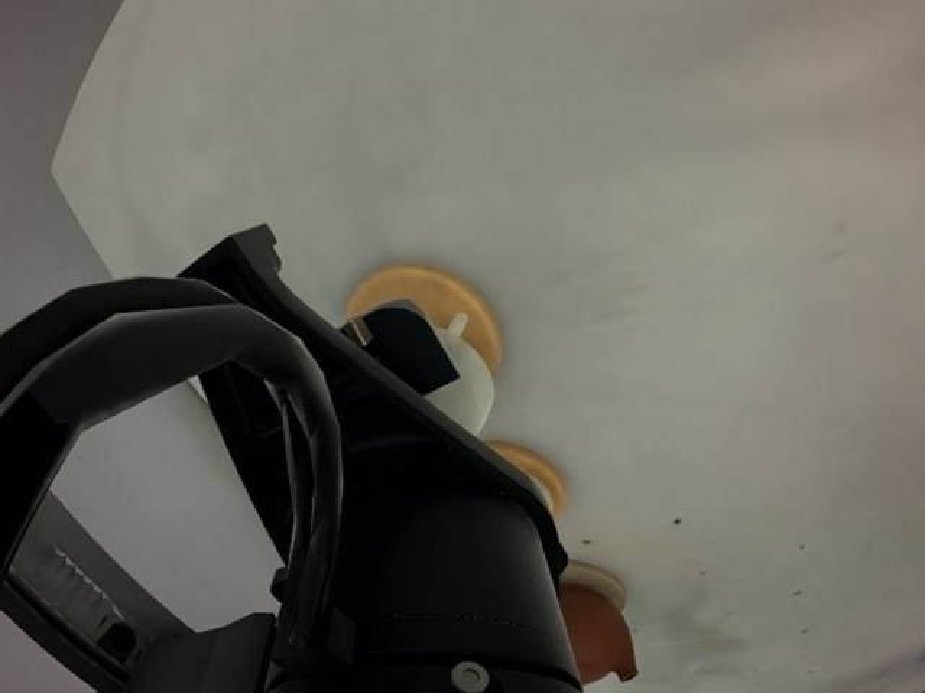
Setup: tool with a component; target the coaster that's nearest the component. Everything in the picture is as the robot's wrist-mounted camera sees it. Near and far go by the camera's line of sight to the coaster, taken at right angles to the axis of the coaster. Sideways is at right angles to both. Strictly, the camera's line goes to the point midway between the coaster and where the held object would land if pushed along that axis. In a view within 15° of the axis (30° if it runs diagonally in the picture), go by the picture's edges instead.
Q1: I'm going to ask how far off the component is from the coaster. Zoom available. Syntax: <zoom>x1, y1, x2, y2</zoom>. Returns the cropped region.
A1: <zoom>250, 200, 620, 570</zoom>
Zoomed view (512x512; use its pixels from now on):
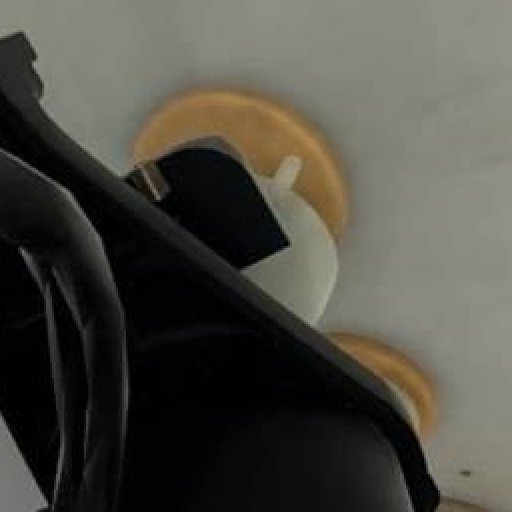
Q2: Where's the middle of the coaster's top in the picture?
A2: (230, 200)
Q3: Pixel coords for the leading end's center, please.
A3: (247, 250)
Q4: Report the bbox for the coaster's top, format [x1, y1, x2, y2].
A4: [130, 95, 342, 287]
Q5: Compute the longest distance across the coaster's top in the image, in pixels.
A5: 226 px
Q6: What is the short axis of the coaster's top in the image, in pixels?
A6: 174 px
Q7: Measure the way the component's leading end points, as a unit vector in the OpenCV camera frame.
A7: [0.28, -0.51, 0.82]
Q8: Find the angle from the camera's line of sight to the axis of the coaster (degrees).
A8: 40°
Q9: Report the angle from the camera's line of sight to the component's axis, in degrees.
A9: 41°
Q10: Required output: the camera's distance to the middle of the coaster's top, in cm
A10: 20.4 cm
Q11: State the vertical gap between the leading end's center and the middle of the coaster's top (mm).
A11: 17.1 mm
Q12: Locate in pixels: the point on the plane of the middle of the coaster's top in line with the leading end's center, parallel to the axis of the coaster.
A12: (265, 218)
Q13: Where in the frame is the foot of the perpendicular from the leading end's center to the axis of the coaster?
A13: (210, 230)
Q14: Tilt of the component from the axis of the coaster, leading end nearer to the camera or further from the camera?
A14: further
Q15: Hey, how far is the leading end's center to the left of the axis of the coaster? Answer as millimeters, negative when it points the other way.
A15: -12.5
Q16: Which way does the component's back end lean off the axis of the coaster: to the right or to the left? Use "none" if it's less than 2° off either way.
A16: none
